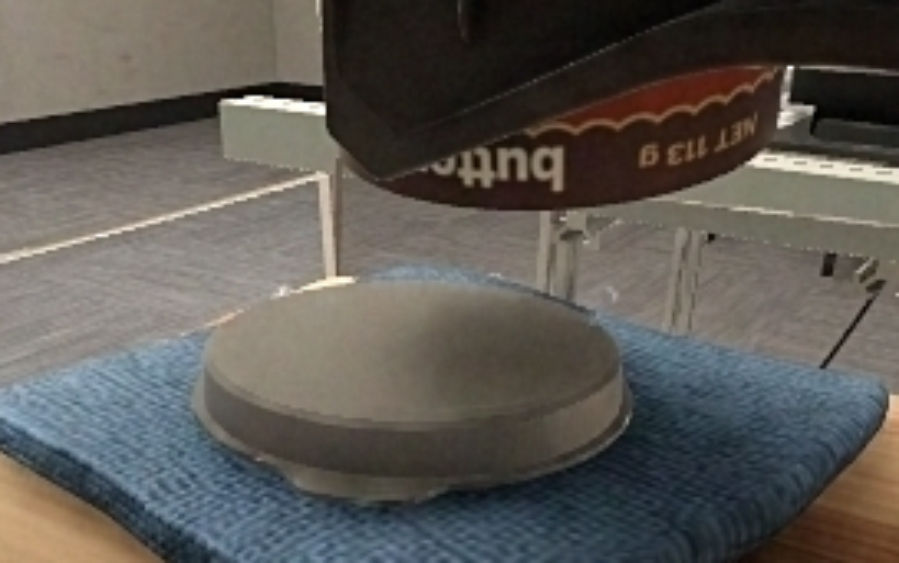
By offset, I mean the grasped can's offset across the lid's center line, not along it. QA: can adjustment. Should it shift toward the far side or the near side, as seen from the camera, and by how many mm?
Near side, 19.6 mm

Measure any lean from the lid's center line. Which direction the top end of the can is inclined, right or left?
It is inclined to the left.

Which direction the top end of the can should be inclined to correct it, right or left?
It should be inclined to the right.

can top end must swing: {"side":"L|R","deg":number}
{"side":"R","deg":4.6}

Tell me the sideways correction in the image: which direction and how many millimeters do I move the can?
Left, 19.2 mm

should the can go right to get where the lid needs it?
no

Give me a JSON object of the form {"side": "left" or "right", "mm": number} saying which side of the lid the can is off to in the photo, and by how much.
{"side": "right", "mm": 19.2}

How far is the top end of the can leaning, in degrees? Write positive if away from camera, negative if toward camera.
-10.4°
